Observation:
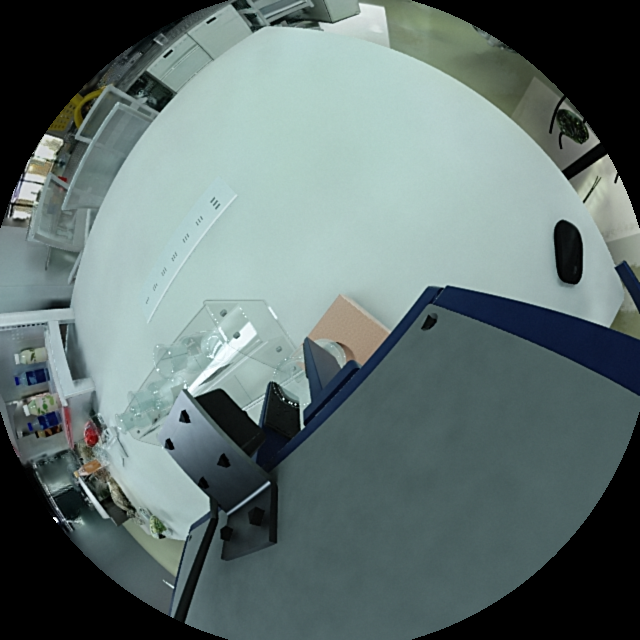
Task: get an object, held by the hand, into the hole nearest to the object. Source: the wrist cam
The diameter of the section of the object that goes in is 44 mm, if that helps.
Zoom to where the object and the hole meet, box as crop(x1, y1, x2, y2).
crop(270, 320, 390, 440)
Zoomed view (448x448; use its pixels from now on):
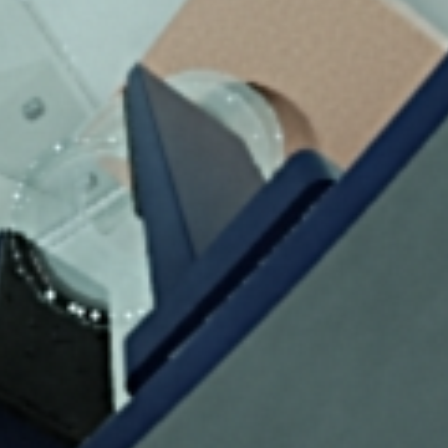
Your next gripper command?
Swing the object's back end 2° to the left and 5° toward the bottom of the picture, pivoting on its leading end. Move the object 6.8 mm to the right and 7.1 mm toward the bottom of the picture. Then guide it straight in.
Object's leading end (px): [205, 149]
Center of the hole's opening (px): [245, 157]
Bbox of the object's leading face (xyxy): [129, 69, 284, 224]
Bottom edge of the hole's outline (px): [244, 229]
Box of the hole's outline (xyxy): [172, 82, 321, 229]
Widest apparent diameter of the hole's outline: 151 px
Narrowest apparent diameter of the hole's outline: 142 px
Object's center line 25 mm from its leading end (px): [184, 166]
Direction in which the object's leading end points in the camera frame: [0.23, 0.00, 0.97]
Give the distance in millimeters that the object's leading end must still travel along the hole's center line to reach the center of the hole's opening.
Can't tell exactly from this far: roughly 3 to 30 mm. A closer look would help.
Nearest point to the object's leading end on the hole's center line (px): [230, 175]
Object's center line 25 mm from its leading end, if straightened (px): [180, 173]
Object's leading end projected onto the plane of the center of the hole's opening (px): [222, 132]
